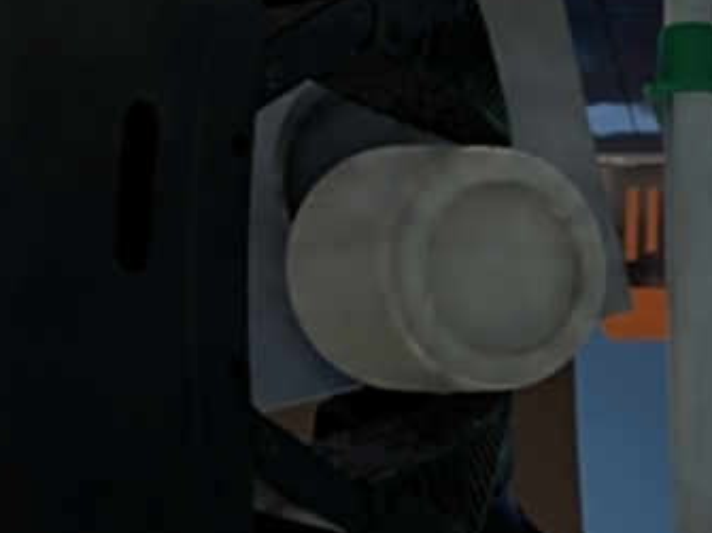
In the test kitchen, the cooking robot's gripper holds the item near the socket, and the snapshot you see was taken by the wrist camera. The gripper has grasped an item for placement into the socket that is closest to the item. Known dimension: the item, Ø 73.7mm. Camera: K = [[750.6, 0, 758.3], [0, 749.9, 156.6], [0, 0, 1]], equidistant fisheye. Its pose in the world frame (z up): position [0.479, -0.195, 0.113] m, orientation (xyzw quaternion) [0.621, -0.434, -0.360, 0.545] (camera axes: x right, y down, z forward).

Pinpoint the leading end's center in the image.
(403, 268)

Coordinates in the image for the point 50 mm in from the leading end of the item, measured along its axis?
(456, 268)

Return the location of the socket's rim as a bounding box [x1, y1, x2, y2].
[273, 51, 505, 290]

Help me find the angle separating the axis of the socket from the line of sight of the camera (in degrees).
8°

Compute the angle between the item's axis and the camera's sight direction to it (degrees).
15°

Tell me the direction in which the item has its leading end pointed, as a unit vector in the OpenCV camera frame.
[-0.67, 0.13, 0.73]

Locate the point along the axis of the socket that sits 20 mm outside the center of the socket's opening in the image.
(391, 159)

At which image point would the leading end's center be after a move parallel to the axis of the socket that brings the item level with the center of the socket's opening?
(402, 268)

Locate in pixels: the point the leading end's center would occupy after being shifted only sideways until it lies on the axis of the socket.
(390, 164)

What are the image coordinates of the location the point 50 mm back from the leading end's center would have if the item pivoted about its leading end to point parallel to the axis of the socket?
(413, 268)

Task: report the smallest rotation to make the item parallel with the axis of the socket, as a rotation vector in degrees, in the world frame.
[0, 0, 13]

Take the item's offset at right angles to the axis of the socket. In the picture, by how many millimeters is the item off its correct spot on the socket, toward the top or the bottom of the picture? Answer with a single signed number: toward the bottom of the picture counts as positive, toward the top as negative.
+31.2 mm

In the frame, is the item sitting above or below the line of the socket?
Below

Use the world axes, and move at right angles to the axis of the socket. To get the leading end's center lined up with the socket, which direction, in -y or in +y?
+y

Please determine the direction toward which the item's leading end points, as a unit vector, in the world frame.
[-0.93, 0.36, 0.00]

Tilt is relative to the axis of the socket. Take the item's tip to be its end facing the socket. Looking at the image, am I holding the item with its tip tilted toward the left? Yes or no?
Yes

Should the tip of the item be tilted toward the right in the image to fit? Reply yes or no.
yes

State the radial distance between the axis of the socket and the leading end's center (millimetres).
31.7 mm
